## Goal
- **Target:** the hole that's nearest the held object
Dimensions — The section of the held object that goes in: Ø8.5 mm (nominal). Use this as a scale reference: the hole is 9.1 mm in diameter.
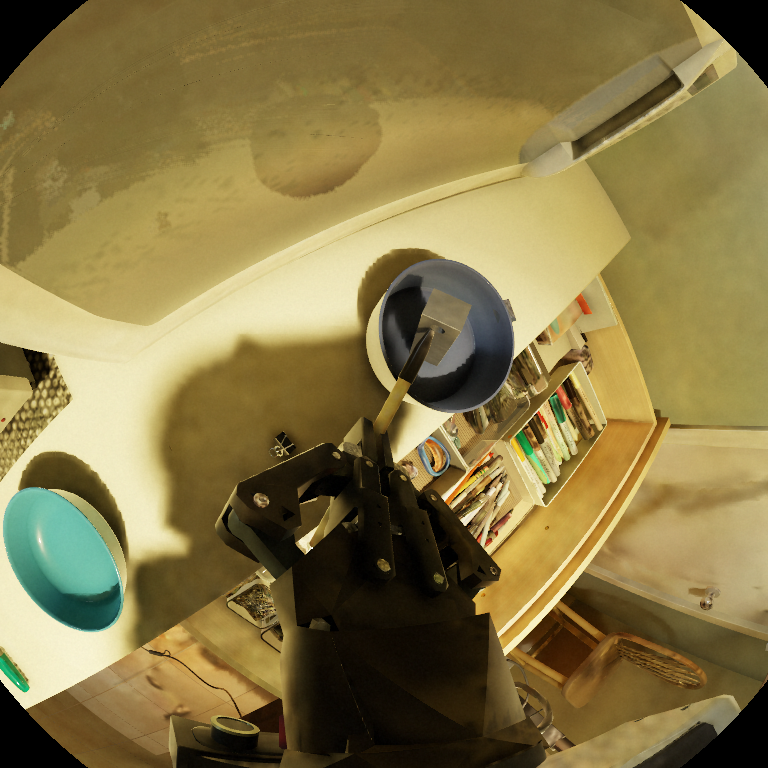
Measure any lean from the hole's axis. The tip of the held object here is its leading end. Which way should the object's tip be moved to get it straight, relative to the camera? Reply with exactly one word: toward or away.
away
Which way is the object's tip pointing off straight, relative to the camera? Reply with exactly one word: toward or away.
toward
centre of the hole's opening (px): (437, 329)
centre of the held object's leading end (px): (431, 330)
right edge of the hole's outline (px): (444, 332)
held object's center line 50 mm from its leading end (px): (391, 405)
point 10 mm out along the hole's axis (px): (431, 343)
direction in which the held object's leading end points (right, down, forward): [0.47, -0.88, 0.07]
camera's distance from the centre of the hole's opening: 19.7 cm
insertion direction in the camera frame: [0.42, -0.89, 0.19]
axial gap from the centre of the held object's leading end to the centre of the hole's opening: 1.5 mm
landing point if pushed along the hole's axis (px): (432, 328)
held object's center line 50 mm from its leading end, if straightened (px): (396, 407)
